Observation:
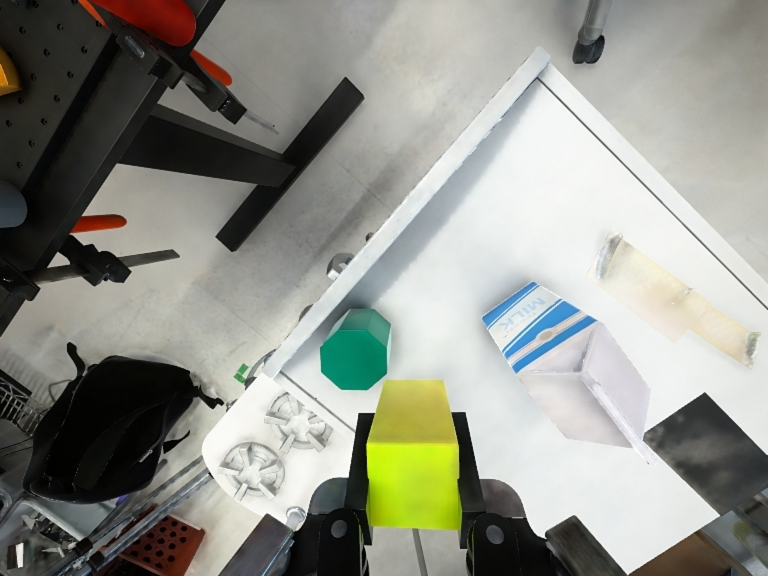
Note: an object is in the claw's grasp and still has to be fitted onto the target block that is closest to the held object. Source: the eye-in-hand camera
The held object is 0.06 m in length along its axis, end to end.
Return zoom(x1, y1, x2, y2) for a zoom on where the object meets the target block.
zoom(210, 236, 550, 576)
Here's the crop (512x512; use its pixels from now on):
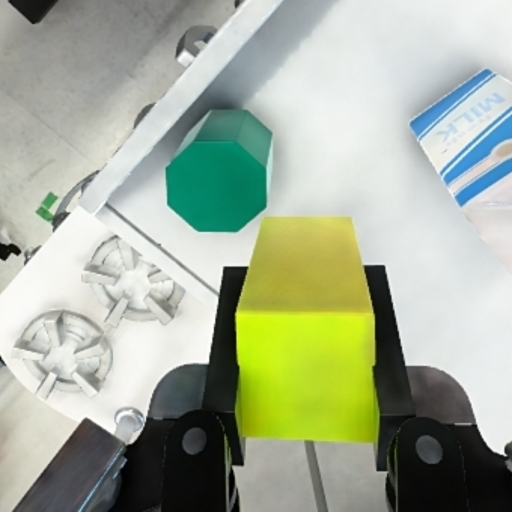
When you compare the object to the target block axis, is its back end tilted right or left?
left
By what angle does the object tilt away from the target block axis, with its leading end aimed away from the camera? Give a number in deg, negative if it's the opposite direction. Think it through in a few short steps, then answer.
Leading end at (308, 257)
50 mm back along its center line: (306, 349)
If it were straight, that would be at (310, 380)
The difference has a component of 27.8 px towards the camera
At about 3.54 px/mm, that's 27.8 / 3.54 = 7.9 mm
Its back end leans asin(7.9 / 50) = 9° that way, so its leading end points away from the camera
Answer: 9
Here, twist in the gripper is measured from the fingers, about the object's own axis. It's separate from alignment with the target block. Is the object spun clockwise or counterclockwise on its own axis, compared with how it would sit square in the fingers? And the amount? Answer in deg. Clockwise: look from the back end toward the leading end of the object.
clockwise, 1°
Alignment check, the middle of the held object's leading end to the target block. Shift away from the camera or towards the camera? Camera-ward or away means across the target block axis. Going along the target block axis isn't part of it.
towards
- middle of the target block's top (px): (216, 189)
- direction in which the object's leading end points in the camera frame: [0.10, -0.08, 0.99]
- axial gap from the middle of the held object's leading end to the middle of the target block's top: 19.2 mm
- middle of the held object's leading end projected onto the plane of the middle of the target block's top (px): (307, 227)
